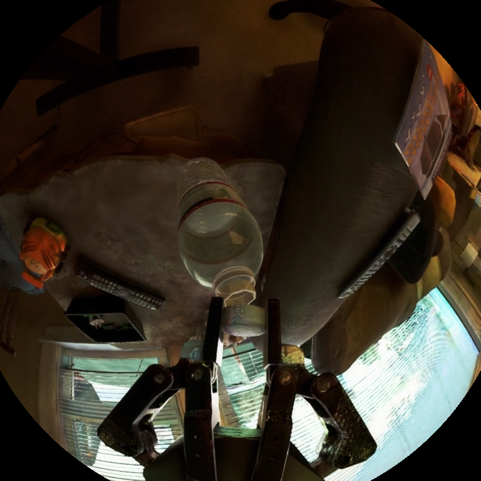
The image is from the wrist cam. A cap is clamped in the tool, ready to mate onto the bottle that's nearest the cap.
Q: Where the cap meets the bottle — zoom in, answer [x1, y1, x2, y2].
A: [190, 260, 290, 360]
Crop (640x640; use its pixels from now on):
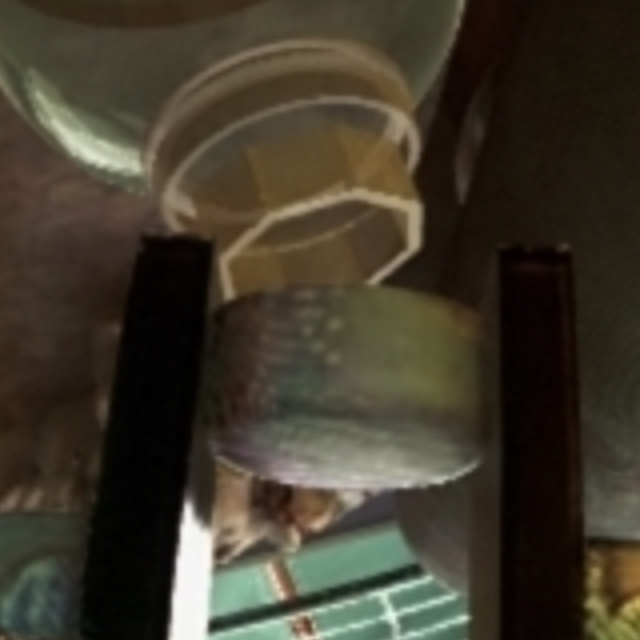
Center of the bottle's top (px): (320, 256)
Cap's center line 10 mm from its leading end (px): (344, 446)
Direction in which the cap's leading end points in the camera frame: [0.05, -0.71, 0.70]
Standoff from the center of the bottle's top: 9.0 mm
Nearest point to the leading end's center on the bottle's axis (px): (349, 338)
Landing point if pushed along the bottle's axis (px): (320, 261)
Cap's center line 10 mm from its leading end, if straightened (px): (384, 439)

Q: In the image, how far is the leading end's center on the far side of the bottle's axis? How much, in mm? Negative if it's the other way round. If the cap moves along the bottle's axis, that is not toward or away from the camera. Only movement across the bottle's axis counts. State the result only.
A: 0.9

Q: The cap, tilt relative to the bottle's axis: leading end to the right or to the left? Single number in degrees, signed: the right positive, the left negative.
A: 20

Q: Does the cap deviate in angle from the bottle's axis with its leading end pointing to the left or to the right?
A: Right
